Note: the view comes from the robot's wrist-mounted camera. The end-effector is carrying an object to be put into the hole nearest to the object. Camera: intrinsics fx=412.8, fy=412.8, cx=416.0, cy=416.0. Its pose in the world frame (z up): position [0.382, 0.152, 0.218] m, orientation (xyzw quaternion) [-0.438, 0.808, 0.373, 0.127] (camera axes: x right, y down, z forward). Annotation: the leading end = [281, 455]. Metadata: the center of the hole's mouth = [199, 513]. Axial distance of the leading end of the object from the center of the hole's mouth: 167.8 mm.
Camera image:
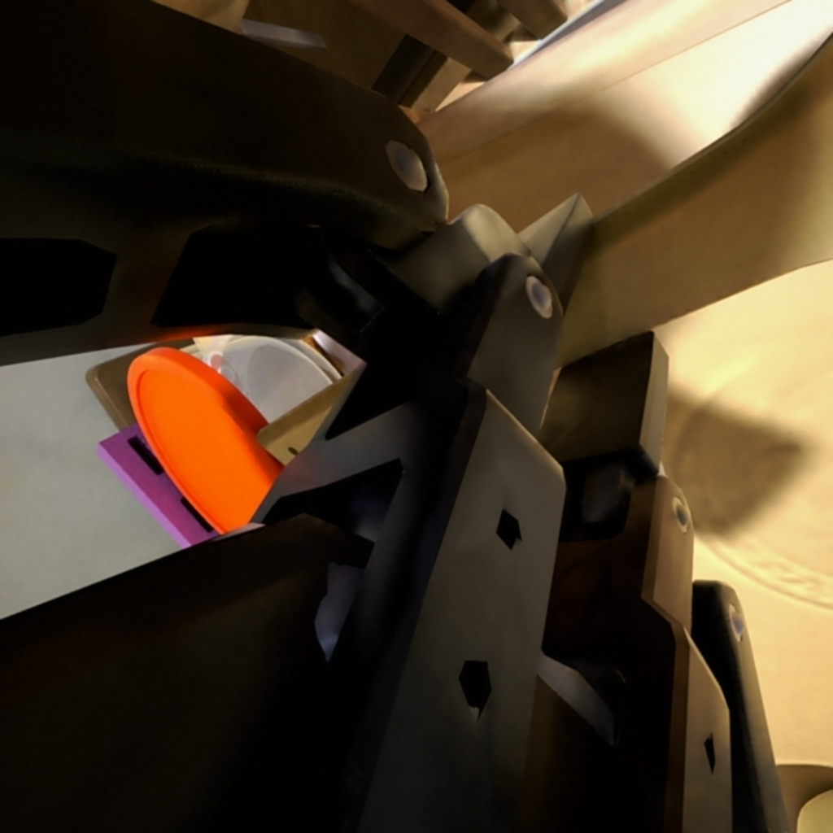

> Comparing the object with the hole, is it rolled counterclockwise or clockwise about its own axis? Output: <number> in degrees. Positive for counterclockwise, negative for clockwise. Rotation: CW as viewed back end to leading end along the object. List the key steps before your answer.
Across its leading end, its midline runs from [257, 435] to [303, 474]
Matched to the hole, that would run from [262, 431] to [299, 478]
So it's rolled about 12° counterclockwise
Answer: 12

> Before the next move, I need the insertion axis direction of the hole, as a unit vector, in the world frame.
[0.00, 1.00, 0.00]

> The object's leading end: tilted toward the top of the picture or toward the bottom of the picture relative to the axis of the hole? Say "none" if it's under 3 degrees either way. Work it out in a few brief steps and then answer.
Leading end at [281, 455]
50 mm back along its center line: [330, 430]
If it were straight, that would be at [328, 421]
The difference has a component of 7.9 px toward the bottom of the picture
At about 2.3 px/mm, that's 7.9 / 2.3 = 3.4 mm
Its back end leans asin(3.4 / 50) = 4° that way, so its leading end points toward the top of the picture
Answer: Up

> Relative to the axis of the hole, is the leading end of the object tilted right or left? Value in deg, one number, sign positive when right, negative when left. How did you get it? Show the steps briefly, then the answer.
Leading end at [281, 455]
50 mm back along its center line: [330, 430]
If it were straight, that would be at [328, 421]
The difference has a component of 3.2 px right
At about 2.35 px/mm, that's 3.2 / 2.35 = 1.4 mm
Its back end leans asin(1.4 / 50) = 2° that way, so its leading end points left
Answer: -2

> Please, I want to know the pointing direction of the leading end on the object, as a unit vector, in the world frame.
[0.07, 1.00, -0.03]

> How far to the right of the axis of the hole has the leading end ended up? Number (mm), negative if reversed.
0.2

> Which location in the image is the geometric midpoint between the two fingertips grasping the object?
[576, 301]

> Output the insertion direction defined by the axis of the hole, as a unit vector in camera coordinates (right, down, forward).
[-0.61, 0.34, 0.71]

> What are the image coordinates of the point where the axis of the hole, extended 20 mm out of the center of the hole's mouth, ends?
[205, 508]

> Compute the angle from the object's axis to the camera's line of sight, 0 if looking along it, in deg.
25

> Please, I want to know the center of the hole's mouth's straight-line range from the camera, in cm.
37.0 cm

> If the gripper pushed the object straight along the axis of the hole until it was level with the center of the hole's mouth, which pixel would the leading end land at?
[199, 513]
